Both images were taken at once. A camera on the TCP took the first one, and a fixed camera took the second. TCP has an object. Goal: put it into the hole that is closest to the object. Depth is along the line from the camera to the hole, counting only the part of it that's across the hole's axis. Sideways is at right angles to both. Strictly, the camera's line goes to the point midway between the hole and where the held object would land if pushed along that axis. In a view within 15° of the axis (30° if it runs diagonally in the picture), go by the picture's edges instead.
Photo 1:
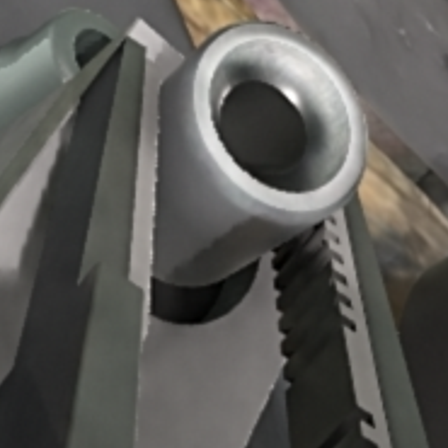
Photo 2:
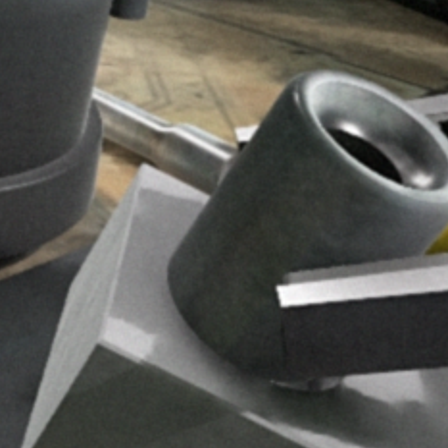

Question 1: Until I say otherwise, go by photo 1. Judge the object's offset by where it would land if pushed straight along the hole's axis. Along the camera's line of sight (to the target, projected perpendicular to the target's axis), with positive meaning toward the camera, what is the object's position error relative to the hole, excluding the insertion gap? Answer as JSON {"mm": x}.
{"mm": -1.7}
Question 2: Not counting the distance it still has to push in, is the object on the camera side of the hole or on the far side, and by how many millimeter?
On the far side, 1.7 mm.
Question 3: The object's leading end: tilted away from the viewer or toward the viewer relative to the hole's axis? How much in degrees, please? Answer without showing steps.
away, 2°
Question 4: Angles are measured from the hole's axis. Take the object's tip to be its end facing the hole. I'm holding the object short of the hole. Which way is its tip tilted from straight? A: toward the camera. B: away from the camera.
B
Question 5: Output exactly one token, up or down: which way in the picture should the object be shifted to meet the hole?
down
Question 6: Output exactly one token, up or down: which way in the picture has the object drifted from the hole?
up
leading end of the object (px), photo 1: (179,192)
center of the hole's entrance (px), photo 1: (178,220)
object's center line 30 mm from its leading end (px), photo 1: (264,125)
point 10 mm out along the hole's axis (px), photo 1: (207,203)
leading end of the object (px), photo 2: (249,306)
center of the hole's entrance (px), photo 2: (263,311)
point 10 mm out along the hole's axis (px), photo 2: (297,264)
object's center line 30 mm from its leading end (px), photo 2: (361,159)
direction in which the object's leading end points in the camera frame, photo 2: [-0.38, 0.75, 0.54]
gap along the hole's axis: 1.4 mm
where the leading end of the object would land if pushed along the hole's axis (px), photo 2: (245,312)
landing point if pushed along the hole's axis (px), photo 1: (175,194)
